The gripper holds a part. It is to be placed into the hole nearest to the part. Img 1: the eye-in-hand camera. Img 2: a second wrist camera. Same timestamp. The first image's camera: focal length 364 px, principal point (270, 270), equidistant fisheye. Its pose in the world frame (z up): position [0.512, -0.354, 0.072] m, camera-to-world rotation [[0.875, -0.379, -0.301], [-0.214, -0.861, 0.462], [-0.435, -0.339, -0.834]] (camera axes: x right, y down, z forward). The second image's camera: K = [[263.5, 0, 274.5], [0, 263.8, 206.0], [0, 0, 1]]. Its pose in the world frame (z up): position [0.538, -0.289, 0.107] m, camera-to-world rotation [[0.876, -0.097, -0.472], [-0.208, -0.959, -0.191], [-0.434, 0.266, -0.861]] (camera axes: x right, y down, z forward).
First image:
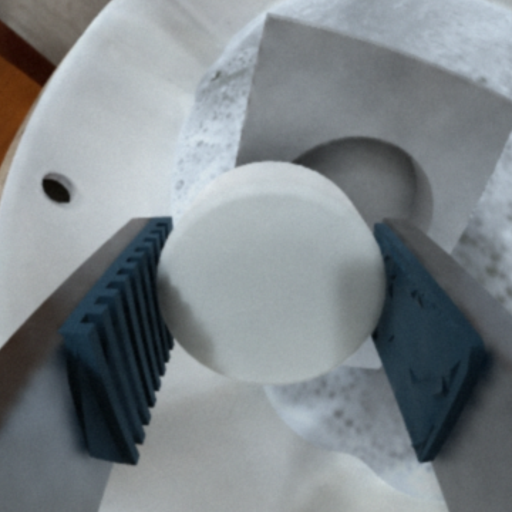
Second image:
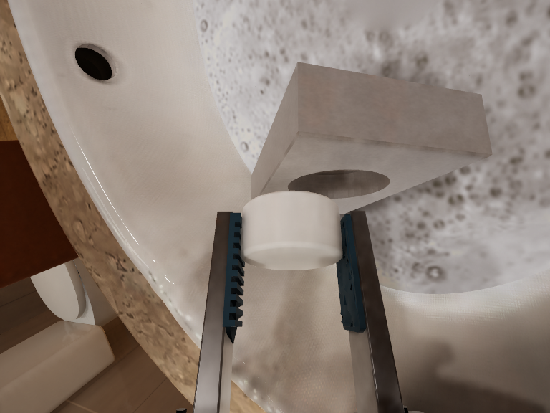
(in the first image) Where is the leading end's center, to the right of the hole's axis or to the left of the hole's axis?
left
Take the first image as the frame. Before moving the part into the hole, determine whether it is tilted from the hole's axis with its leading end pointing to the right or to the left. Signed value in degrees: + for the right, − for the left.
-2.7
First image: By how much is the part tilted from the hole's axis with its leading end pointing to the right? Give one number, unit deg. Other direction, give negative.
-2.7
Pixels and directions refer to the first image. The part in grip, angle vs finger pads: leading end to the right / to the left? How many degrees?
1.0 deg right
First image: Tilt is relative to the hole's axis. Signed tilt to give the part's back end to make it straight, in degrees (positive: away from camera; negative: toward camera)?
+12.4°
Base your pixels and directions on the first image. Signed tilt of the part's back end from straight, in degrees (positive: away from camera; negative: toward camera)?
-12.4°
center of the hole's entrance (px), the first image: (353, 219)
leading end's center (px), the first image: (271, 254)
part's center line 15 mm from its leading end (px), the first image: (271, 286)
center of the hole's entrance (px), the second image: (336, 186)
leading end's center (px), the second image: (290, 212)
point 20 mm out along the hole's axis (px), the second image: (338, 233)
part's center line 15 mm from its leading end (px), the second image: (291, 246)
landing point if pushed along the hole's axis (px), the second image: (290, 188)
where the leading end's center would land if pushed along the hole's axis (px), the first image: (271, 228)
